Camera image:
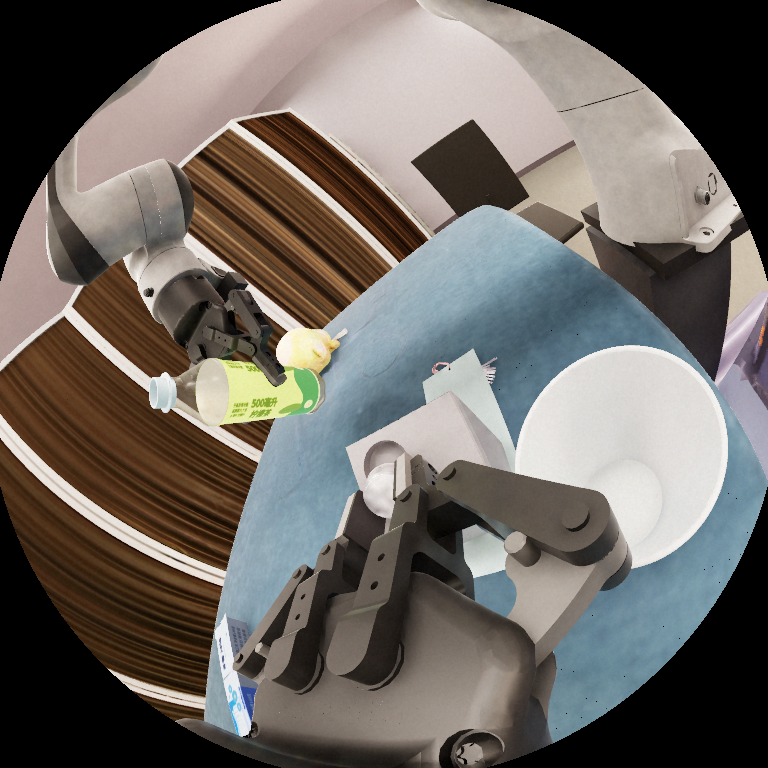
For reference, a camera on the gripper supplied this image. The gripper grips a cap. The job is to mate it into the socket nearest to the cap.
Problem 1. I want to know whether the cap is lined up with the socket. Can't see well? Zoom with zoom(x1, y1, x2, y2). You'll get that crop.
zoom(320, 420, 490, 590)
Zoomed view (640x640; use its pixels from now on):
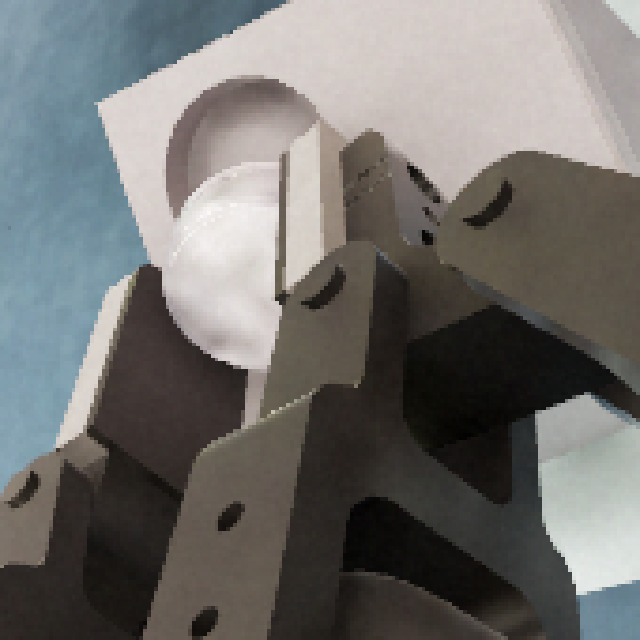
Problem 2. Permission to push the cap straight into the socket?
No. Swing the cap's back end 24° toward the top of the picture and 17° further from the camera, pivoting on its leading end. Shift the cap 12 mm toward the top of the picture and 8 mm further from the camera. Then guide it straight in.
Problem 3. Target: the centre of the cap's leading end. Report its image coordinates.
(272, 250)
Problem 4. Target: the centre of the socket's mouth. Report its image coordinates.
(247, 172)
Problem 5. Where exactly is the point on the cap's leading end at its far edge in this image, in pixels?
(179, 268)
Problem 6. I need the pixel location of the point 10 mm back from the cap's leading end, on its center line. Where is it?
(263, 283)
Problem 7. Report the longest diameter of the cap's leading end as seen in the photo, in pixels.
196
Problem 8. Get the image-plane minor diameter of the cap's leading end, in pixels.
169
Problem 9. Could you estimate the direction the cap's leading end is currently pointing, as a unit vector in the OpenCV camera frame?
[0.14, -0.11, 0.98]
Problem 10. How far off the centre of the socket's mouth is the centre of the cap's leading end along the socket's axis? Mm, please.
10 mm
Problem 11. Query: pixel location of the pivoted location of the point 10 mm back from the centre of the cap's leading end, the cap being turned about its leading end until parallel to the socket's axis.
(238, 256)
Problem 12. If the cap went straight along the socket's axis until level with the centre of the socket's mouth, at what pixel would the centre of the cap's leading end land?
(302, 244)
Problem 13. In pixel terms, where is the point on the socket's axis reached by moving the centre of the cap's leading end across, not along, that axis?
(214, 173)
